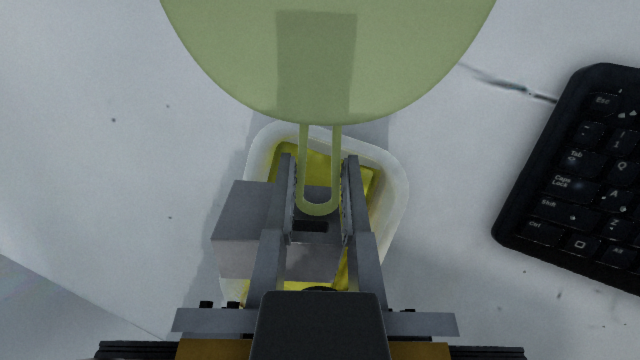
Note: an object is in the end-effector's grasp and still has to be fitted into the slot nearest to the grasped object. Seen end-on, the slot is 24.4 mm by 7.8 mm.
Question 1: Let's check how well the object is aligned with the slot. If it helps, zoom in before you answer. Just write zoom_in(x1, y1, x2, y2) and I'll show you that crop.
zoom_in(180, 60, 400, 280)
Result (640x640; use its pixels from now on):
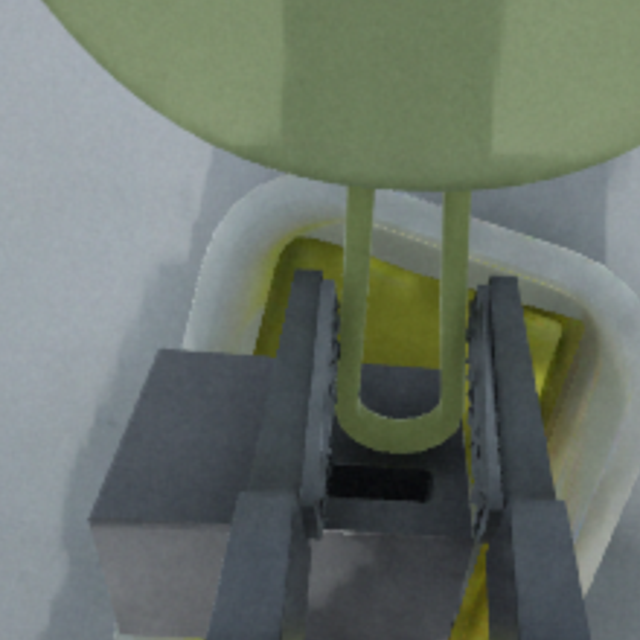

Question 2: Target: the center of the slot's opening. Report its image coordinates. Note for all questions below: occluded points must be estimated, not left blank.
[368, 482]

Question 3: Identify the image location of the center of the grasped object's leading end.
[398, 444]

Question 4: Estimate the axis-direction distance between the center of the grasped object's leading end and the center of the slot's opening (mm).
1.8 mm

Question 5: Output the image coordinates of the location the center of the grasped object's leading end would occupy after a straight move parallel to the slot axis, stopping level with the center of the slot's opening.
[397, 451]

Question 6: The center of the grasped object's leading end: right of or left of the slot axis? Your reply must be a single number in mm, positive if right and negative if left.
4.7

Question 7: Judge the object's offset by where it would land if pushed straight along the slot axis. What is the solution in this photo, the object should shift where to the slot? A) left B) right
A

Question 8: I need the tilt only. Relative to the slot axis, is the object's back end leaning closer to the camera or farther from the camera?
farther

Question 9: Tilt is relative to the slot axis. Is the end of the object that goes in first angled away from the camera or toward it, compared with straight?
toward

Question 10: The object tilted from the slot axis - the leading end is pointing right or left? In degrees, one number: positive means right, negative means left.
4

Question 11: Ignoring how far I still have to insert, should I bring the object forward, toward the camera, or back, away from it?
I should bring it forward.

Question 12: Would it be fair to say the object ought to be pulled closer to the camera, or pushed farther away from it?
pulled
